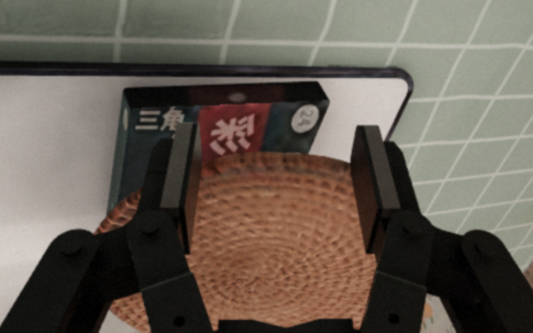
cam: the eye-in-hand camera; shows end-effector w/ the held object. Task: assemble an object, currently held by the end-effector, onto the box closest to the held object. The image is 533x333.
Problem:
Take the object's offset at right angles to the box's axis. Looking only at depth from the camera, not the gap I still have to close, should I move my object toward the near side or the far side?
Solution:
Toward the far side.
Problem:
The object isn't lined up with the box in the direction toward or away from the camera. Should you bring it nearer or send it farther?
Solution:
Farther
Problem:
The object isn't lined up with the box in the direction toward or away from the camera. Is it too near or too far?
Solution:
Too near
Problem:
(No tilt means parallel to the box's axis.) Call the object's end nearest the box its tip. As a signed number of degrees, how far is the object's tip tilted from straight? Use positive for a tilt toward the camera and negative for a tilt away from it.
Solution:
-3°
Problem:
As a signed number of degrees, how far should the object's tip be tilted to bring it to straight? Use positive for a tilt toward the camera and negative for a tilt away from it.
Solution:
+3°
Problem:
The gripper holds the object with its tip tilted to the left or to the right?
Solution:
The tip is tilted to the right.
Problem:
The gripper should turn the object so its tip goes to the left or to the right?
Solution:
So the tip goes to the left.
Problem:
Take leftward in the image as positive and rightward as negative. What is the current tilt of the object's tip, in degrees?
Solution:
-17°
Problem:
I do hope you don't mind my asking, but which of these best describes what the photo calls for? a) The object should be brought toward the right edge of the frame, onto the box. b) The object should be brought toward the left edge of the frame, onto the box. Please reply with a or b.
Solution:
b
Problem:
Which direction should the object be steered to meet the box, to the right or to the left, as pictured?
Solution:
It should be steered to the left.
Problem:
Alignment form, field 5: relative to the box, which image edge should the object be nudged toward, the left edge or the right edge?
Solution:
Left edge
